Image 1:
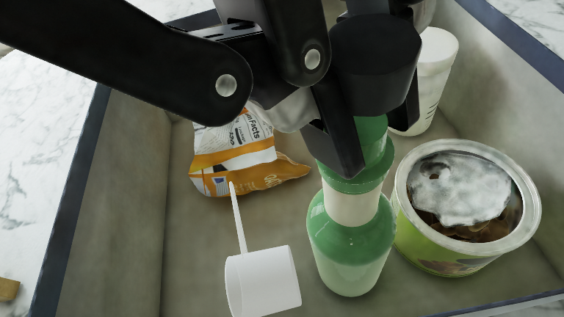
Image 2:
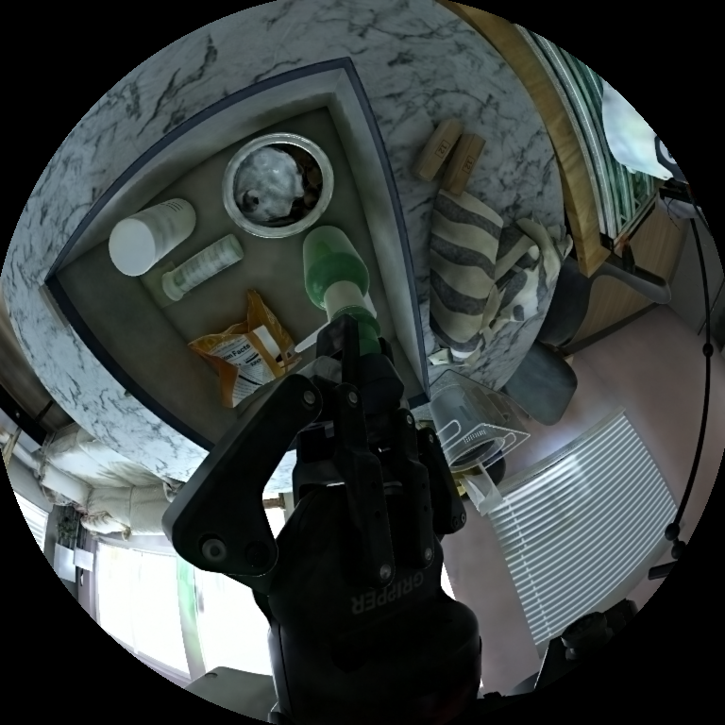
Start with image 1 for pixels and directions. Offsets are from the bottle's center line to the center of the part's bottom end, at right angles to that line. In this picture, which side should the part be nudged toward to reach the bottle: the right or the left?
It should be nudged toward the left.

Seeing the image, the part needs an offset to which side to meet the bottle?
The left

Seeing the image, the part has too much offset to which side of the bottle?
The right

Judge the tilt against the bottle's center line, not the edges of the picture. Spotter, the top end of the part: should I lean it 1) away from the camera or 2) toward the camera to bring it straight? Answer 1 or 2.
1
